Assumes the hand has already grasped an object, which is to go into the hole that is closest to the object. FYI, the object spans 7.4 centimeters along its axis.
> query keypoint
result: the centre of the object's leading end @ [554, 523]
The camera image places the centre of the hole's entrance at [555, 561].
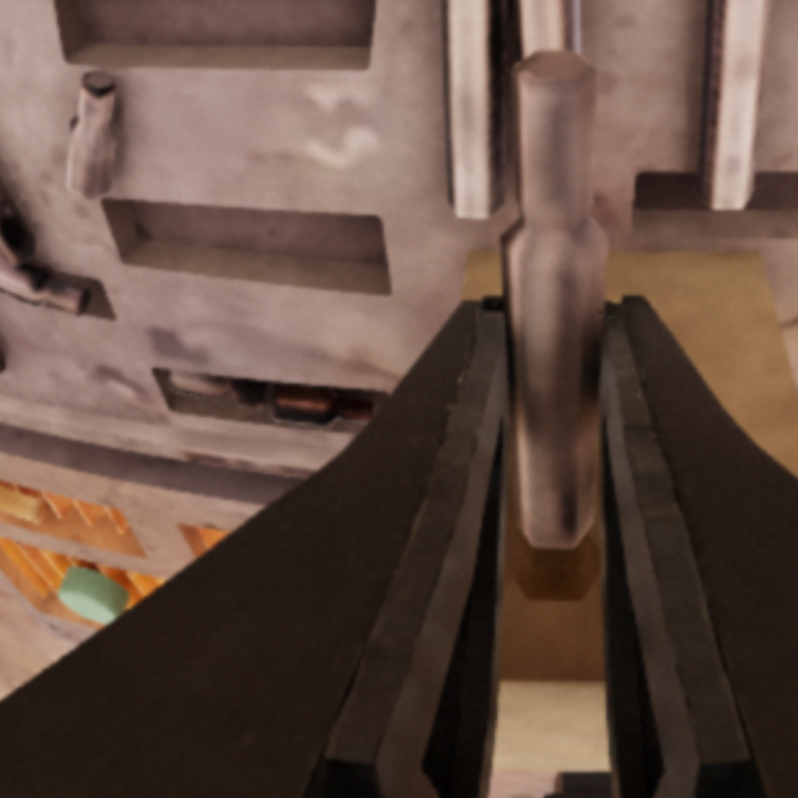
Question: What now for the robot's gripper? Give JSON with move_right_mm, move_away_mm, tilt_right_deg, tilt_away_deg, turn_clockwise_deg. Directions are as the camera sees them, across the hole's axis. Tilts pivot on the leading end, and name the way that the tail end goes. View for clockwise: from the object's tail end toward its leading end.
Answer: {"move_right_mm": 0.1, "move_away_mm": -3.4, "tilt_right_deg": 0, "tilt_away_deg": -2, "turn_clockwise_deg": 0}
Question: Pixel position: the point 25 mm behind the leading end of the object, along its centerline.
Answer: [554, 417]
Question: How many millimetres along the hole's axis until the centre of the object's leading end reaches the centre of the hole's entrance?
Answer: 5.8 mm
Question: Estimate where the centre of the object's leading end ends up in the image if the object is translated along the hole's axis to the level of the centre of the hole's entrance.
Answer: [554, 542]
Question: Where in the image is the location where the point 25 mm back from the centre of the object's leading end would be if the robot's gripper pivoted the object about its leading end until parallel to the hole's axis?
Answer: [554, 422]
